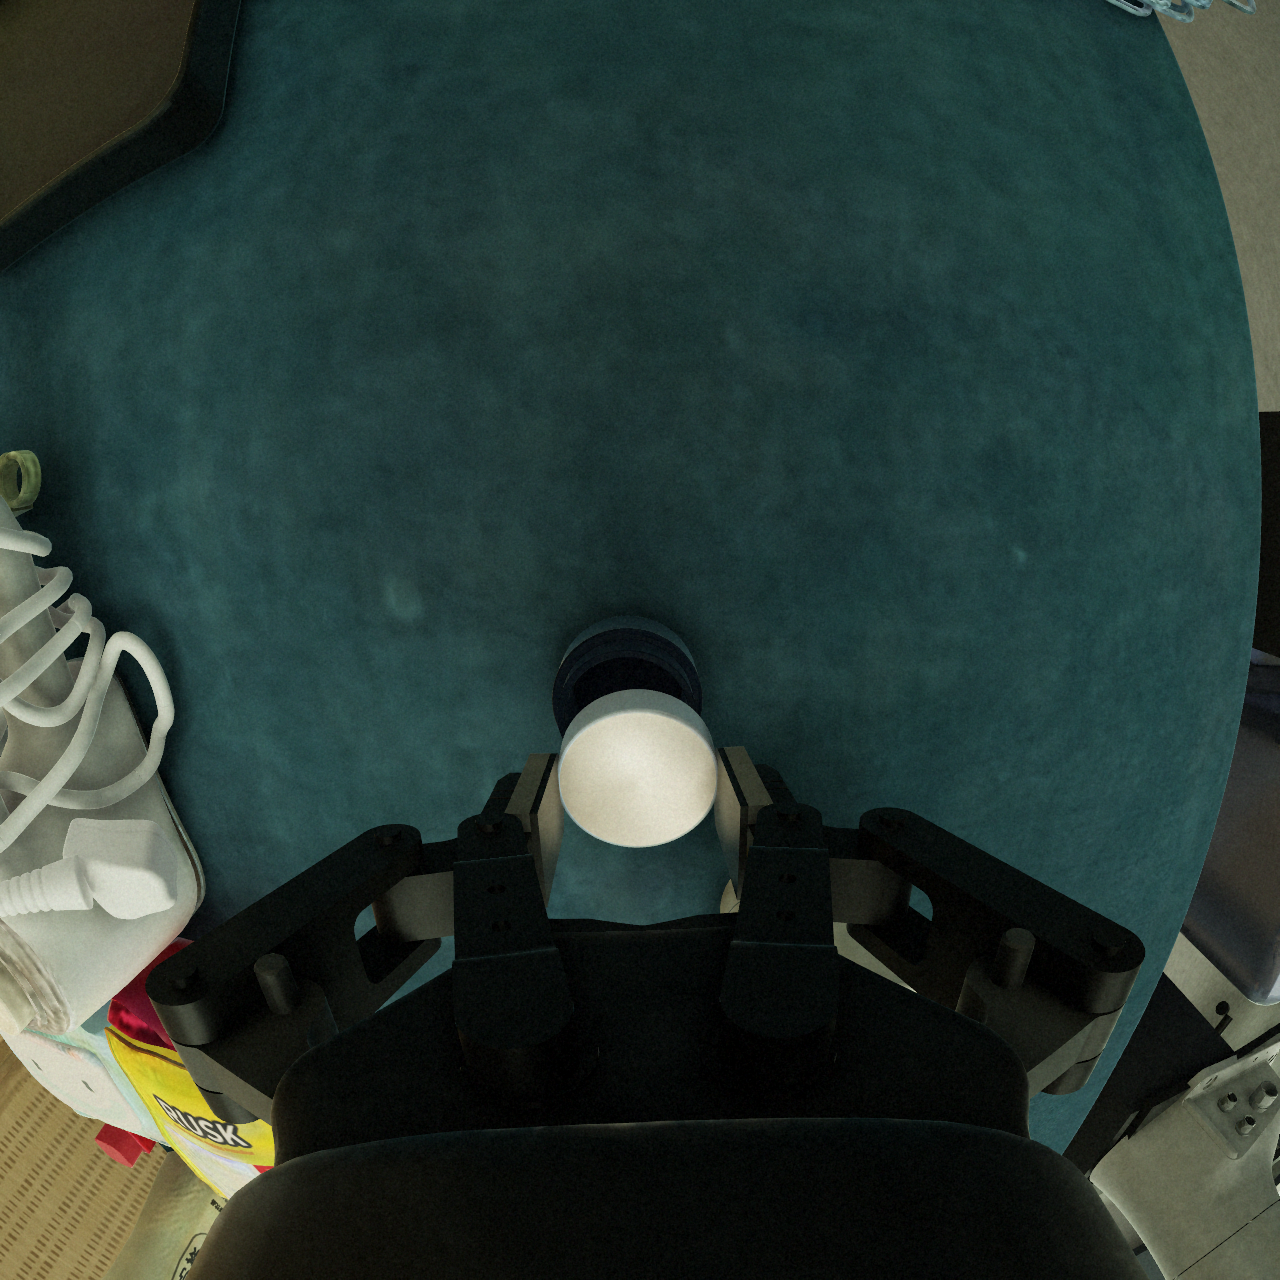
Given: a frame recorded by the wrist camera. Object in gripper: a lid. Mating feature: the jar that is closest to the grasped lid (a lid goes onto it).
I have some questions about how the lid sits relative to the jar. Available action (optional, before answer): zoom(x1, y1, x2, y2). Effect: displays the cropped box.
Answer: zoom(470, 570, 810, 910)
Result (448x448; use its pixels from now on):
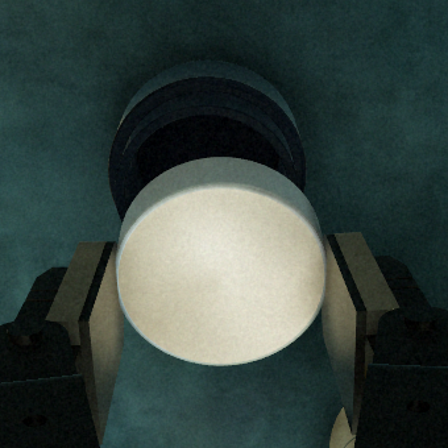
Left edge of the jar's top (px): (113, 192)
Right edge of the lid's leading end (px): (321, 249)
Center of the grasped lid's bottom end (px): (220, 249)
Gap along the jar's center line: 0.0025 m
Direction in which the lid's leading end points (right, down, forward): [-0.02, -0.32, 0.95]
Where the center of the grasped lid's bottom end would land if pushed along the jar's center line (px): (220, 244)
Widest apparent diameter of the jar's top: 184 px
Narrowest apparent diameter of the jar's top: 170 px

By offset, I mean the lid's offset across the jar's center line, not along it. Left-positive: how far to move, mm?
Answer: 2.9 mm

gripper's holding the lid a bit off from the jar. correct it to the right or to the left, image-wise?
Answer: to the left

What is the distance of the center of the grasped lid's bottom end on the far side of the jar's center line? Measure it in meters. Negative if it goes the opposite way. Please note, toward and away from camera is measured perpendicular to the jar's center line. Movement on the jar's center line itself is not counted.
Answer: +0.0107

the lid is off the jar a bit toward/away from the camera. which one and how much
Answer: away, 10.7 mm

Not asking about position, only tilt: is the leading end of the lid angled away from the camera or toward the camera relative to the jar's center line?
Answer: Toward
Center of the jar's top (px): (206, 194)
